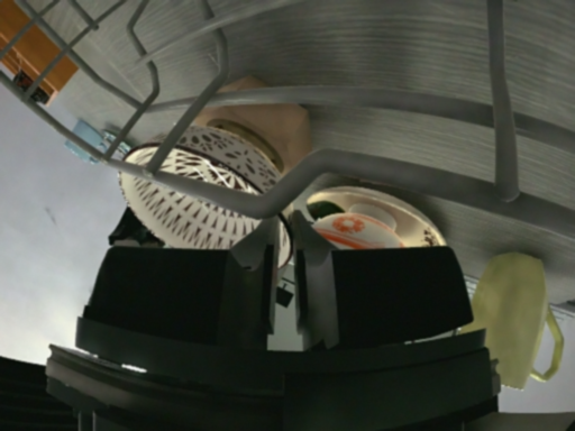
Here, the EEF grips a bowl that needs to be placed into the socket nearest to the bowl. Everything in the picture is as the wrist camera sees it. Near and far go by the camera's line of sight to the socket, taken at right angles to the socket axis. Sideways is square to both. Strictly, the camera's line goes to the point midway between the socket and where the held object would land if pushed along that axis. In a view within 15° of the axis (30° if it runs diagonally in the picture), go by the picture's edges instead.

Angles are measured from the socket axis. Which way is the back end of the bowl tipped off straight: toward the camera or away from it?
The back end is tipped toward the camera.

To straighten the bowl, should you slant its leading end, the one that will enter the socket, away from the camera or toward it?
toward
